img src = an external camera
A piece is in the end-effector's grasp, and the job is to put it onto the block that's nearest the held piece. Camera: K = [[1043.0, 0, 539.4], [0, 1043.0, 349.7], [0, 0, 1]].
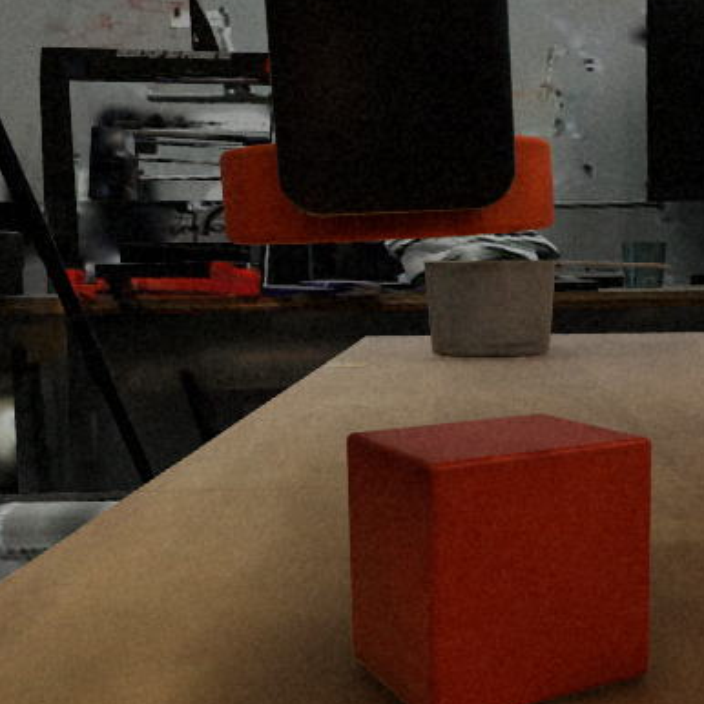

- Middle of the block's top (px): (495, 433)
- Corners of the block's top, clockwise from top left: (343, 430), (544, 412), (655, 436), (430, 462)
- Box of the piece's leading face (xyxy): [227, 226, 554, 245]
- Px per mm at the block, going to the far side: 1.2
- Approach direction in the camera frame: [0.01, 1.00, 0.08]
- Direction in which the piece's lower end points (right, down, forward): [0.05, 0.99, 0.14]
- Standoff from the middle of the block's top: 26.3 mm
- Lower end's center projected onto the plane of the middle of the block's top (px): (398, 461)
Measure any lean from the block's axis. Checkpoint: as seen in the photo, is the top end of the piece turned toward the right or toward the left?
left
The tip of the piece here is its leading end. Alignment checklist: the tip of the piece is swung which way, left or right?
right
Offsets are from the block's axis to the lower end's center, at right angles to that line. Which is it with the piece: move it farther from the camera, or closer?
Move it farther from the camera, 19.0 mm.
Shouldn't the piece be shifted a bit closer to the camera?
No
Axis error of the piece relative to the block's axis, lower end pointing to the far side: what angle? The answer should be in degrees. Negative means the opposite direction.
+3
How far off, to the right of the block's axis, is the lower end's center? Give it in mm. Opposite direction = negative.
-12.2
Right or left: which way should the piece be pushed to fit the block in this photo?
It should be pushed to the right.
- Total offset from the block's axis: 22.6 mm
